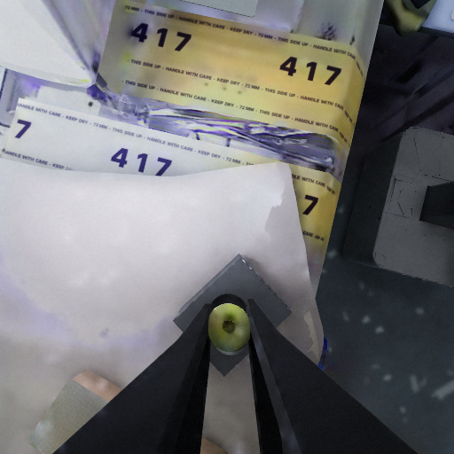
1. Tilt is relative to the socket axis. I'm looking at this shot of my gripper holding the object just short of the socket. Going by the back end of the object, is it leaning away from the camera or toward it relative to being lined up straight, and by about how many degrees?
Toward the camera, 34°
